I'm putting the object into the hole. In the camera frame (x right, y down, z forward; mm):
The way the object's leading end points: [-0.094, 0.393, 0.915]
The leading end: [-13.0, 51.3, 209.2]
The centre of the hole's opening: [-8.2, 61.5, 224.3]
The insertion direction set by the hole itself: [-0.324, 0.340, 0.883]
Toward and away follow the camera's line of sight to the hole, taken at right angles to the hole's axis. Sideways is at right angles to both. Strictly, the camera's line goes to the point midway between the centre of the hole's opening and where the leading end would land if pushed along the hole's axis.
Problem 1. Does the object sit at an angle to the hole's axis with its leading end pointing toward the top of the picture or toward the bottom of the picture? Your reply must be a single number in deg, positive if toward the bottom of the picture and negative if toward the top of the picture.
+7
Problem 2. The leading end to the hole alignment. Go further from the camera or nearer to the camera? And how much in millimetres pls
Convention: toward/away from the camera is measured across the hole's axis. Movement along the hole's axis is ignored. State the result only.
8.0 mm further
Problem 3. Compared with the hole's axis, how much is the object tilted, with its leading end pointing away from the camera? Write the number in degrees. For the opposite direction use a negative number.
+12
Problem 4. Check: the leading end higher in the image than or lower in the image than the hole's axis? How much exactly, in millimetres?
7.6 mm higher
